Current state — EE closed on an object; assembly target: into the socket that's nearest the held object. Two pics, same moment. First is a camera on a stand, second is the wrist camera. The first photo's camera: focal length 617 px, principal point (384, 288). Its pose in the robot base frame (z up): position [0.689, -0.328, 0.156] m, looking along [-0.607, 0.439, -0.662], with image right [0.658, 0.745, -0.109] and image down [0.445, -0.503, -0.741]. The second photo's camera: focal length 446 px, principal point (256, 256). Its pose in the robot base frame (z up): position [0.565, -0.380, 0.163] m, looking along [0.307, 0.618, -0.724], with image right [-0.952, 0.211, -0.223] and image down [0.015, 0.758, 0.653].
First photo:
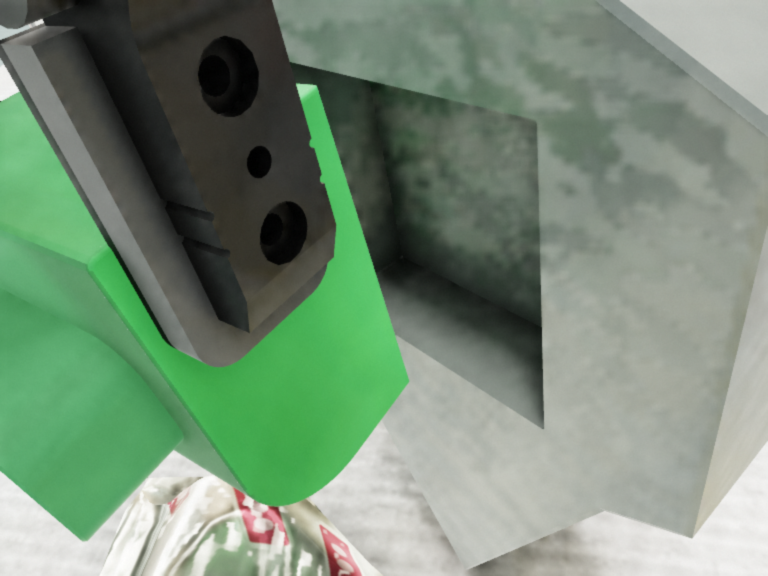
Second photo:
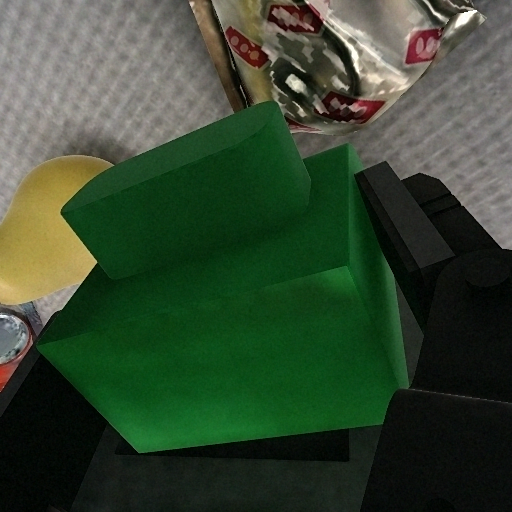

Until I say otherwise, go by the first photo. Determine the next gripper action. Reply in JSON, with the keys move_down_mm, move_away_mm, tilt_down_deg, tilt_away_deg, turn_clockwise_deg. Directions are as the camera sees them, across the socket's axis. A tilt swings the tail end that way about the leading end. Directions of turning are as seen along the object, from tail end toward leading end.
{"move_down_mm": 18.1, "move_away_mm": -8.3, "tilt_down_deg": -12, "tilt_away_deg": 9, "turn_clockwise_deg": 0}
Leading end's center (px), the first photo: (240, 226)
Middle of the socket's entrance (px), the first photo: (404, 239)
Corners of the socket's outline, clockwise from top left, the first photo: (271, 57), (536, 120), (544, 430), (339, 298)
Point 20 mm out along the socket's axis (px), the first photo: (325, 290)
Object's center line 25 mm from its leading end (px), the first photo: (139, 314)
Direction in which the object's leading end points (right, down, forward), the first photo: [0.55, -0.64, 0.53]
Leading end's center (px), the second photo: (276, 334)
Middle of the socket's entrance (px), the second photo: (242, 360)
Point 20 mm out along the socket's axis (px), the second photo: (226, 319)
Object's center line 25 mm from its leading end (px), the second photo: (234, 261)
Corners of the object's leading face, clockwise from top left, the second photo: (203, 288), (389, 237), (414, 420), (137, 453)
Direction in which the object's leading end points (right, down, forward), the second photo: [0.42, 0.77, 0.48]
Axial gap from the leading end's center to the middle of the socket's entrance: 25 mm
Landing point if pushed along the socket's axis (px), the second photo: (291, 388)
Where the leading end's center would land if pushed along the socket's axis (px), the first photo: (342, 171)
